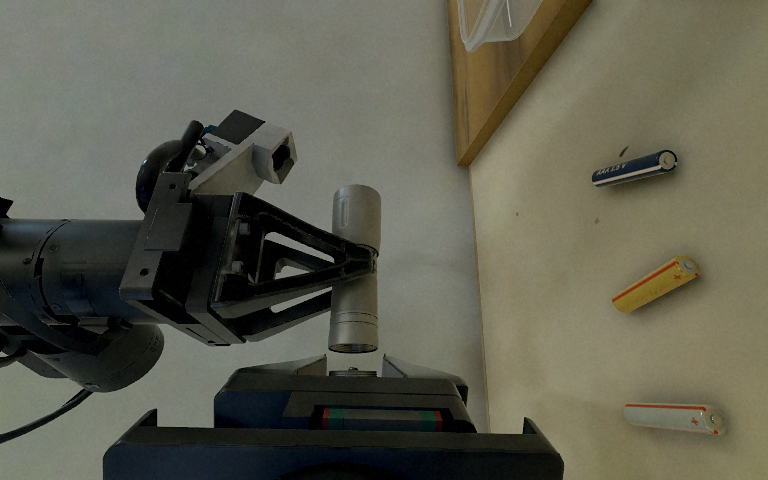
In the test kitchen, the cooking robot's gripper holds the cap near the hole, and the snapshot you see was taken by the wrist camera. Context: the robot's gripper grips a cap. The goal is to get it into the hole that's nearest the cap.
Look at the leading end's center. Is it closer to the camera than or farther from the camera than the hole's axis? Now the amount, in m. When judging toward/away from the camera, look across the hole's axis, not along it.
Can't tell exactly from this view: somewhere between 0.0140 m closer and 0.0030 m closer. A closer look or another angle would help.

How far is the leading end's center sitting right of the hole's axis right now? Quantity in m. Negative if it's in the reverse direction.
+0.0003

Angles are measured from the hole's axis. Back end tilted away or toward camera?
away

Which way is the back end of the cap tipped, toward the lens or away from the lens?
Away from the lens
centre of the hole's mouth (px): x=353, y=348
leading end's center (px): x=353, y=366
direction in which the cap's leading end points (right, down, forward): [0.00, -0.93, 0.38]
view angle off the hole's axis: 79°
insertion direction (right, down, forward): [-0.01, -0.87, 0.49]
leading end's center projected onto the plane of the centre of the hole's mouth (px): x=353, y=346
